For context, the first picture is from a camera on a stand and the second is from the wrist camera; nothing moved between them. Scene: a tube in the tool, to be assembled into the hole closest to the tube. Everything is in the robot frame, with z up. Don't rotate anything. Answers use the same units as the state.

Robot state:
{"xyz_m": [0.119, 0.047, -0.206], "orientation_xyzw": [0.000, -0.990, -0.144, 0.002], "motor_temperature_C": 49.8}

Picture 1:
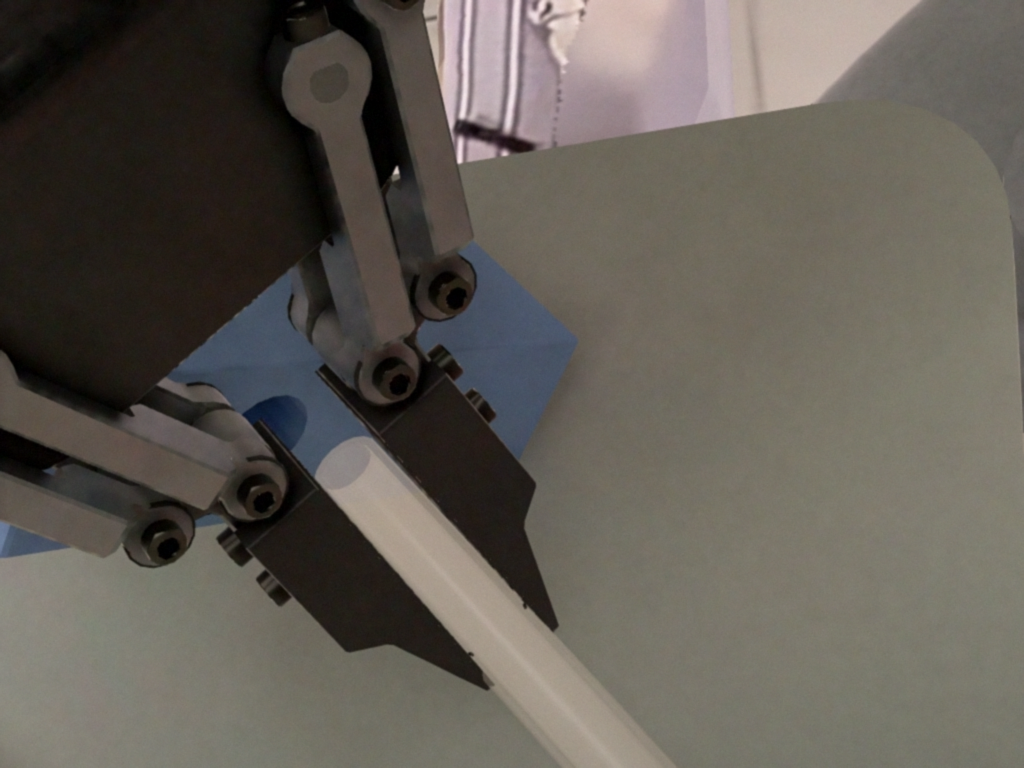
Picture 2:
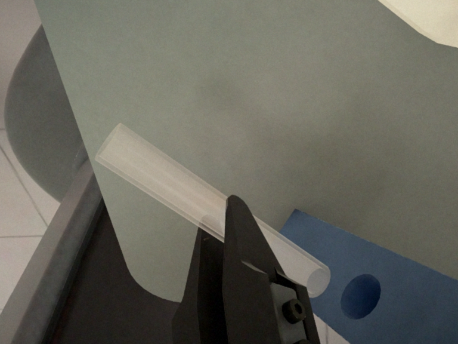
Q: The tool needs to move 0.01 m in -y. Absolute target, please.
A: [0.119, 0.037, -0.206]
